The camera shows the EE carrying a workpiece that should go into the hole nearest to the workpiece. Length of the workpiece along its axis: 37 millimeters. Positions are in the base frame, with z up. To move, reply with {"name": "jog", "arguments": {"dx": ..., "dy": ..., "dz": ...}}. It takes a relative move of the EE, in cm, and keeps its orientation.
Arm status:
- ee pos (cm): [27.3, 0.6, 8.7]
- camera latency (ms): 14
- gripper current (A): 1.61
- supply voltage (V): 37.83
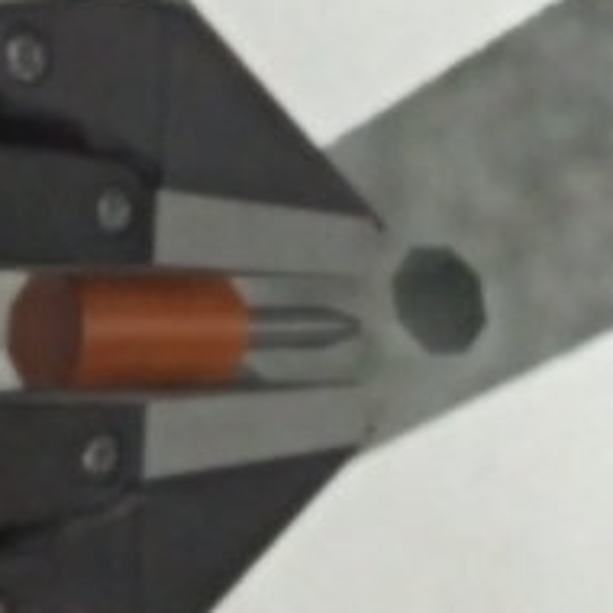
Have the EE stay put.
{"name": "jog", "arguments": {"dx": 0.0, "dy": 0.0, "dz": 0.0}}
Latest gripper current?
1.61 A
